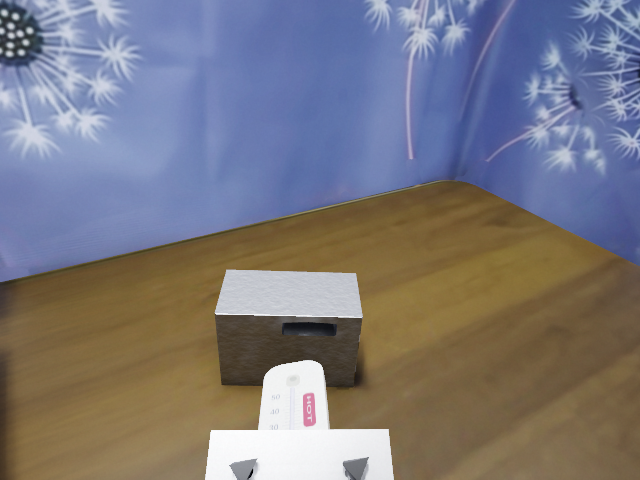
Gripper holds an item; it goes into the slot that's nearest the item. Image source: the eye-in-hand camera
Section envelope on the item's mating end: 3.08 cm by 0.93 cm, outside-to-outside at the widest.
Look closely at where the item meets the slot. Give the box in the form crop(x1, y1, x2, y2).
crop(190, 230, 400, 440)
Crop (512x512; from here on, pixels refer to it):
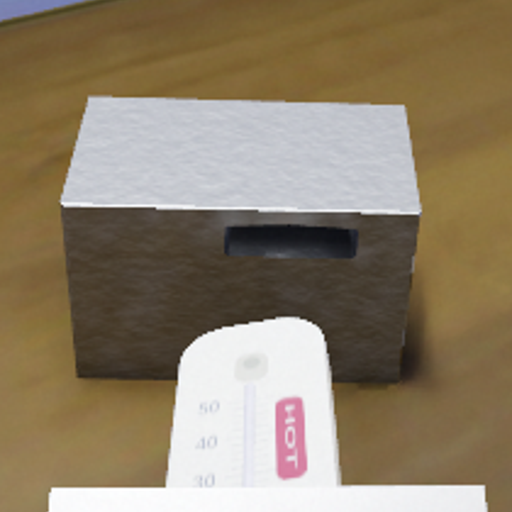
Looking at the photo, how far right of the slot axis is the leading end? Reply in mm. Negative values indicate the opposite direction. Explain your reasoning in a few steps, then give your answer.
Leading end at (255, 337), slot at (291, 241)
Gap along the axis ≈ 28.8 mm
Pushed straight in, it lands at (258, 246)
Its miss has a component of 32.4 px left
Scale that way ≈ 4.14 px/mm
Offset = 32.4 / 4.14 = 7.8 mm
=> -7.8
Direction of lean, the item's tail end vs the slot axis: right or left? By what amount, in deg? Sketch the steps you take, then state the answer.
Leading end at (255, 337)
30 mm back along its center line: (254, 430)
If it were straight, that would be at (251, 455)
The difference has a component of 3.5 px right
At about 5.16 px/mm, that's 3.5 / 5.16 = 0.7 mm
Its tail end leans asin(0.7 / 30) = 1° that way, so its leading end points left
=> 1° right
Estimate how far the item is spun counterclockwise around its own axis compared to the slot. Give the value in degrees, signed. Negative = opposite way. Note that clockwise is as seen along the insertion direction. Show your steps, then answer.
Across its leading end, its midline runs from (207, 345) to (302, 329)
Matched to the slot, that would run from (206, 337) to (303, 337)
So it's rolled about 12° counterclockwise
=> 12
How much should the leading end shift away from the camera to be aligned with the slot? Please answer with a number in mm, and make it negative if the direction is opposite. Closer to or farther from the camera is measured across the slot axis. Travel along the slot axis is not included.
-1.7
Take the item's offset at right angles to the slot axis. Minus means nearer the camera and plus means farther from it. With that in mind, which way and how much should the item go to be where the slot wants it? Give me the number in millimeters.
-1.7 mm
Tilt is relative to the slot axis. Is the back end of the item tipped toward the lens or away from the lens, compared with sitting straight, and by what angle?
Toward the lens, 12°
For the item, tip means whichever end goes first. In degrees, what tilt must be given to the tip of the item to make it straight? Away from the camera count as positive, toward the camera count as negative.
-12°
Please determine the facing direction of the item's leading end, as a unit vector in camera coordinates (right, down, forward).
[-0.05, -0.32, 0.94]
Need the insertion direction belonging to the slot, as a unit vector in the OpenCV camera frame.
[-0.02, -0.52, 0.85]
